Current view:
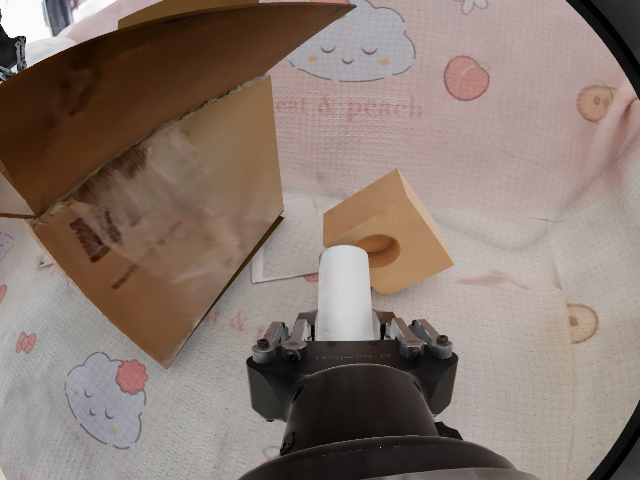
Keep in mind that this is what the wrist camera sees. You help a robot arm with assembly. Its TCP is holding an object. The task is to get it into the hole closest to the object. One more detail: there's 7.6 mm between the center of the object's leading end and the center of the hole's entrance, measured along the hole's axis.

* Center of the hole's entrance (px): (376, 252)
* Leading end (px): (343, 258)
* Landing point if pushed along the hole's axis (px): (343, 251)
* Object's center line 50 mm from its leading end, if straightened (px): (345, 308)
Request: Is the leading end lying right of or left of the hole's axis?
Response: Left
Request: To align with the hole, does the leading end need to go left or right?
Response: Right
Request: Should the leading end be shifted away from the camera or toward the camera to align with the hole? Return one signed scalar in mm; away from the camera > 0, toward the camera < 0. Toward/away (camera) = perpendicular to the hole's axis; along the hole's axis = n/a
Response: 5.6
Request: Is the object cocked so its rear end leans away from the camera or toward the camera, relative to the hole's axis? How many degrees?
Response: Away, 12 deg
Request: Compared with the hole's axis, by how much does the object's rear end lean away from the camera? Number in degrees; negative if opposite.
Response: 12
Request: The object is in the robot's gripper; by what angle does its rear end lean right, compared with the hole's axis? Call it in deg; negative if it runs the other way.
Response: -2
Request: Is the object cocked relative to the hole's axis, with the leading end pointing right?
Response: Yes
